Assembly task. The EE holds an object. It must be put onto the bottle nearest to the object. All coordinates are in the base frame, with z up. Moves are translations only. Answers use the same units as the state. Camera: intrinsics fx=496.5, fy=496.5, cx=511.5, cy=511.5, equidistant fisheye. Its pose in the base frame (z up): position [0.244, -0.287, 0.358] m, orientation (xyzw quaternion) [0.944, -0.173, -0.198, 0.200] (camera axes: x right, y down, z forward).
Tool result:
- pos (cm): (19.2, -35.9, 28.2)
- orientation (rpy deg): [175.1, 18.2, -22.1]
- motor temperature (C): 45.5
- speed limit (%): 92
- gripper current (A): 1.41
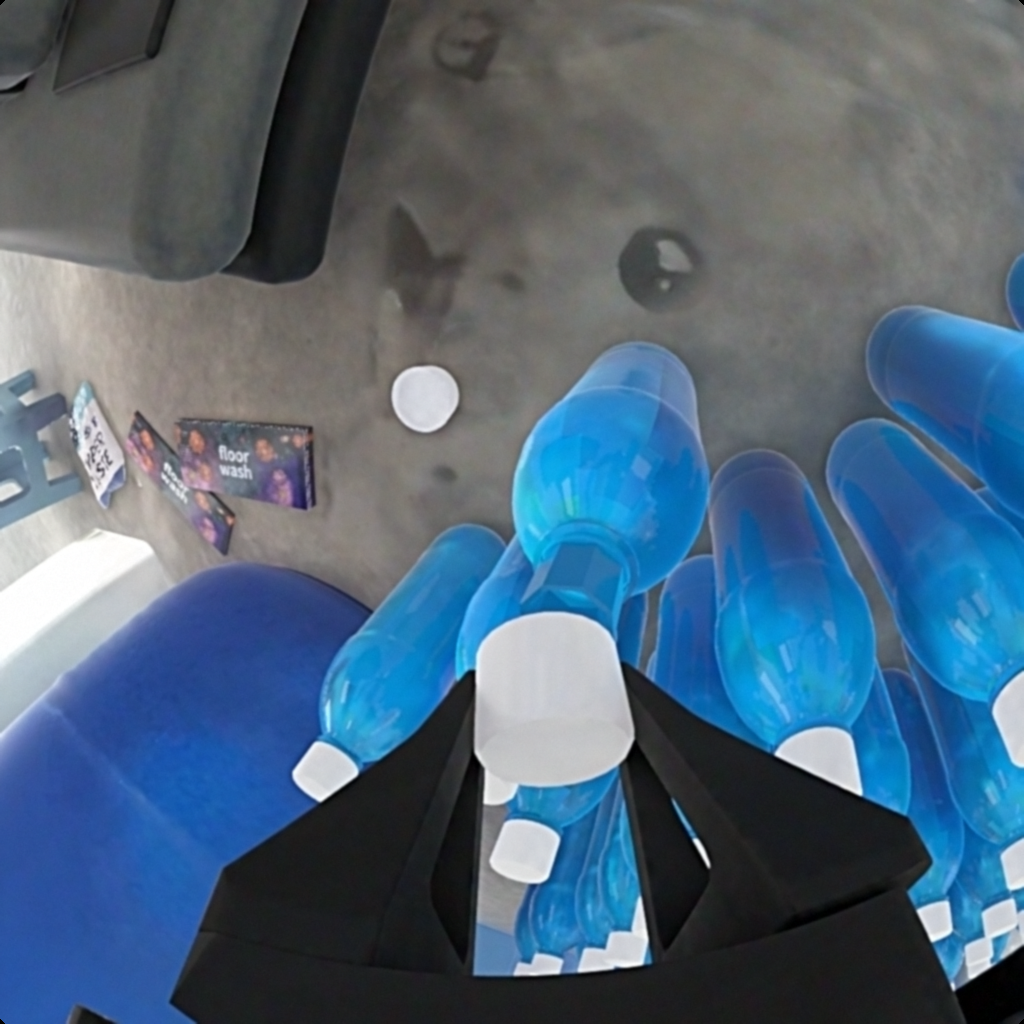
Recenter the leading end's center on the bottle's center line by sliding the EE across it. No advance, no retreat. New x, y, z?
(19.1, -36.3, 28.2)
